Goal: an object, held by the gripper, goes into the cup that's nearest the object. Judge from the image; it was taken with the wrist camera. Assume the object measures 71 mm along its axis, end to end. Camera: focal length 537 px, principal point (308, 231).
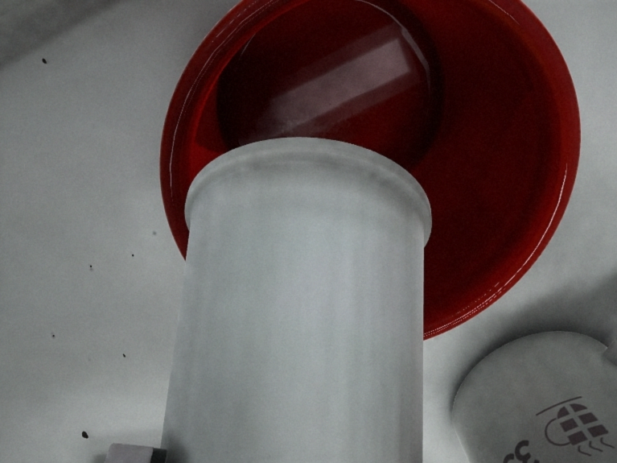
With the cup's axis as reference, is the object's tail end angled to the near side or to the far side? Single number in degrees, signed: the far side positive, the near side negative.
27

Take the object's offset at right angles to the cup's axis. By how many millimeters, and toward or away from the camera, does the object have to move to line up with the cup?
5.6 mm away from the camera.

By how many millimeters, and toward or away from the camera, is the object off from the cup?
5.6 mm toward the camera.

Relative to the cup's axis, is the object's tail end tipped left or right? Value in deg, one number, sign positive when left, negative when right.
17
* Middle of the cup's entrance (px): (375, 189)
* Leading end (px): (308, 220)
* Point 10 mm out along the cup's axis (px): (385, 207)
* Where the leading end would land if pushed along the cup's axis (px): (302, 190)
